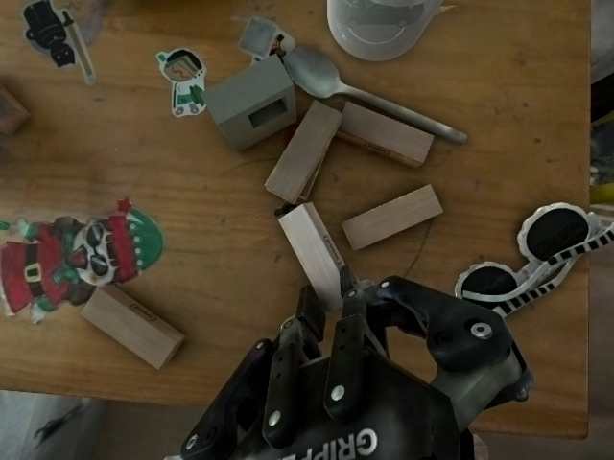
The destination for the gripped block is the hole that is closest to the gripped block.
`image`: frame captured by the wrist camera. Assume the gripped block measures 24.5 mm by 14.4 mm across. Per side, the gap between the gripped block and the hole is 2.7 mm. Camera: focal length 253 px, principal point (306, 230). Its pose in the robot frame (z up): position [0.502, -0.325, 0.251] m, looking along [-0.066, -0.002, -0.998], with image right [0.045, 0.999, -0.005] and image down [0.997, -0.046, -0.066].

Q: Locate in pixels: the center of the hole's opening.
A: (268, 113)

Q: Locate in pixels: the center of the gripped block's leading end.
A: (294, 210)

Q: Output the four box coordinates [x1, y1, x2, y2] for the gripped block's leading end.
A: [277, 201, 312, 219]

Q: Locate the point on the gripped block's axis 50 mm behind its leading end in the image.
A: (327, 271)

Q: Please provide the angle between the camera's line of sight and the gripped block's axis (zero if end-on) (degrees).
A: 80.5°

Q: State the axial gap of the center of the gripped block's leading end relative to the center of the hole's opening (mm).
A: 71.5 mm

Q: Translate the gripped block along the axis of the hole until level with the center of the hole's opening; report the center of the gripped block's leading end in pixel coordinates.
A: (249, 127)

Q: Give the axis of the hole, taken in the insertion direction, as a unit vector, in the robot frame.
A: [-0.90, -0.44, 0.00]

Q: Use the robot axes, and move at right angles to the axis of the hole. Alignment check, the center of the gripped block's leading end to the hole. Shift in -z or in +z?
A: +z

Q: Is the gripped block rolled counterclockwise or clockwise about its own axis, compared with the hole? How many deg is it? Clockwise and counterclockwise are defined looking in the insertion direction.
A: counterclockwise, 30.8°

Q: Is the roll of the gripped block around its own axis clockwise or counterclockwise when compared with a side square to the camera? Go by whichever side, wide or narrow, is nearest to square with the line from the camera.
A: counterclockwise

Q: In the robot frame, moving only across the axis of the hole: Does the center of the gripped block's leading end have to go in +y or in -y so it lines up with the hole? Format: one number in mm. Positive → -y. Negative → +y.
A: -15.8

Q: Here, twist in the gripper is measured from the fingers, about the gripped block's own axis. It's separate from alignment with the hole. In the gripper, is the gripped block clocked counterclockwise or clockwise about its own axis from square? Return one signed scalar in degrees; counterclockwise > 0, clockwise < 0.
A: +15.3

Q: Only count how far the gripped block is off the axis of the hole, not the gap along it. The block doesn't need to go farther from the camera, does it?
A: No, it doesn't.

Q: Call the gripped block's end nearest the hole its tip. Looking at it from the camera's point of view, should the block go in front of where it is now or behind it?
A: front

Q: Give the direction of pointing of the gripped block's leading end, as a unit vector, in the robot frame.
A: [-0.91, -0.42, -0.01]
